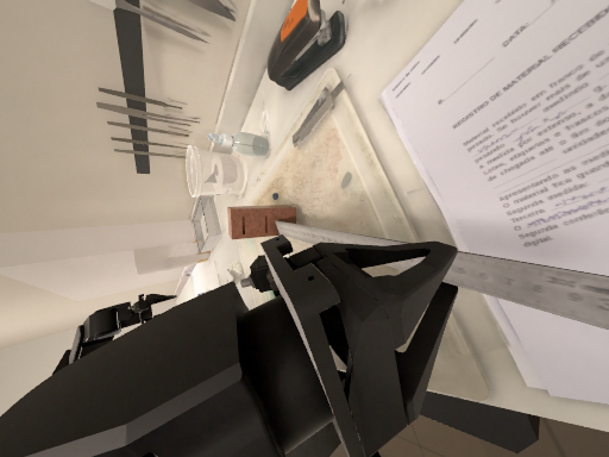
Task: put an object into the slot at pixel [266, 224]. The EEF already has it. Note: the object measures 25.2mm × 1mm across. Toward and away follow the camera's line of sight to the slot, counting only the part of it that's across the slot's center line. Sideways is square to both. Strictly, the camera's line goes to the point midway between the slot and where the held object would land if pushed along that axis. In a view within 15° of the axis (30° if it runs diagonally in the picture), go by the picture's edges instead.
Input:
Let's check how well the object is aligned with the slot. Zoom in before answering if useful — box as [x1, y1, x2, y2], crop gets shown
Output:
[240, 160, 360, 280]
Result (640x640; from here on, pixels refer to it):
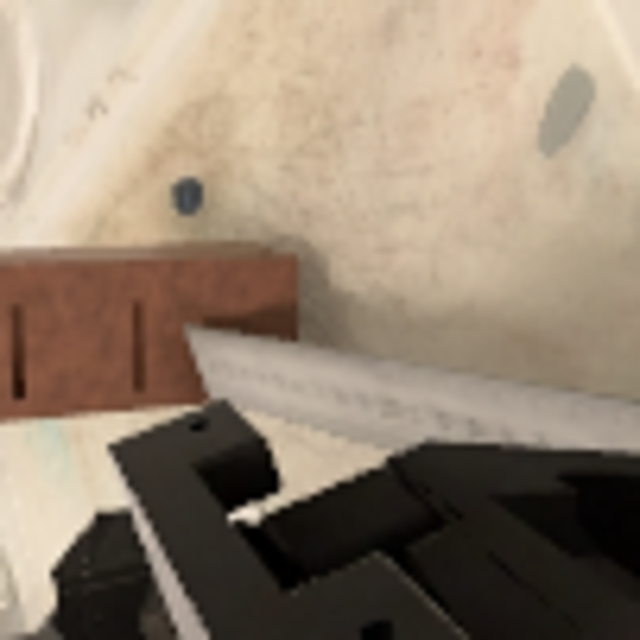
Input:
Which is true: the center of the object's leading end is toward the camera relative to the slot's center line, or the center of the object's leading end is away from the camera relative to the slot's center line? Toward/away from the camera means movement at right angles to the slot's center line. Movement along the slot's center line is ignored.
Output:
away
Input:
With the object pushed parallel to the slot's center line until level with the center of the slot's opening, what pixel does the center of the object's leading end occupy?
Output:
(194, 359)
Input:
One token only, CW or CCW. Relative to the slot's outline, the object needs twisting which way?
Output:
CW
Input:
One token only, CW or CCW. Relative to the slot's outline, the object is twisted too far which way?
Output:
CCW
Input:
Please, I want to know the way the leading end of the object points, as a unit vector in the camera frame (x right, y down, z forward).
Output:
[-0.55, -0.11, 0.83]
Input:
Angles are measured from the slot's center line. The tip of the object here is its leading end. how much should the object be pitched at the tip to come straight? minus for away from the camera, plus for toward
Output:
-3°
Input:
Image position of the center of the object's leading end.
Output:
(197, 361)
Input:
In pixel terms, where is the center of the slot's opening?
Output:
(138, 345)
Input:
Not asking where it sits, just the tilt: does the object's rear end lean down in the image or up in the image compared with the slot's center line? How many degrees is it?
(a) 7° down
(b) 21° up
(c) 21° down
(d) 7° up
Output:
d
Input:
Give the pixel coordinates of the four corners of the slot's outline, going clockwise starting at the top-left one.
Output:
(132, 300), (142, 300), (143, 389), (133, 390)
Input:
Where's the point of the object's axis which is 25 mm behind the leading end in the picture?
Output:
(236, 370)
